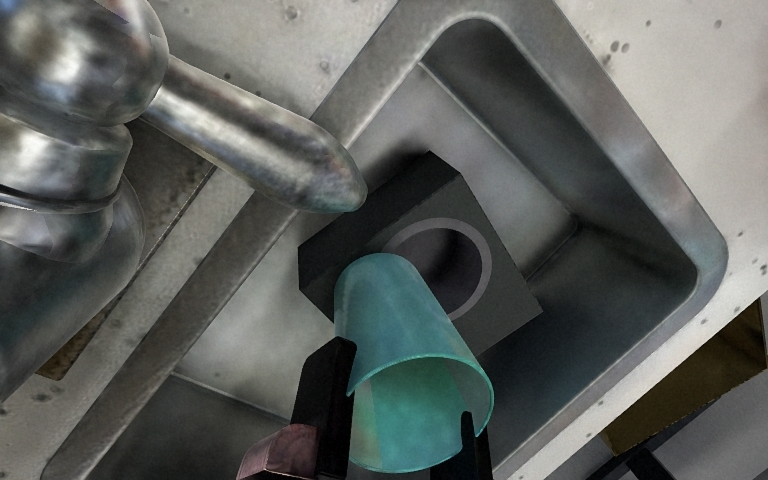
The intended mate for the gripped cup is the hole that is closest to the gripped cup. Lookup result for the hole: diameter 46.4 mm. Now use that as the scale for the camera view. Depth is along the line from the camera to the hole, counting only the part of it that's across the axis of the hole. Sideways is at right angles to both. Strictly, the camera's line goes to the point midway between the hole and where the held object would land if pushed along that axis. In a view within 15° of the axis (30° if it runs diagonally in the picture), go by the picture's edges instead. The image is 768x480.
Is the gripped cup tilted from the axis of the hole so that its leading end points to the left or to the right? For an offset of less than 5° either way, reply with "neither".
neither
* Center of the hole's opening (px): (433, 276)
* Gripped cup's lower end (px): (378, 291)
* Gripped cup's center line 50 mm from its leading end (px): (406, 376)
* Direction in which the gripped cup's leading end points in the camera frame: [-0.19, -0.44, 0.88]

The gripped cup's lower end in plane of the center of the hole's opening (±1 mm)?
Yes
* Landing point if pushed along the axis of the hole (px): (378, 290)
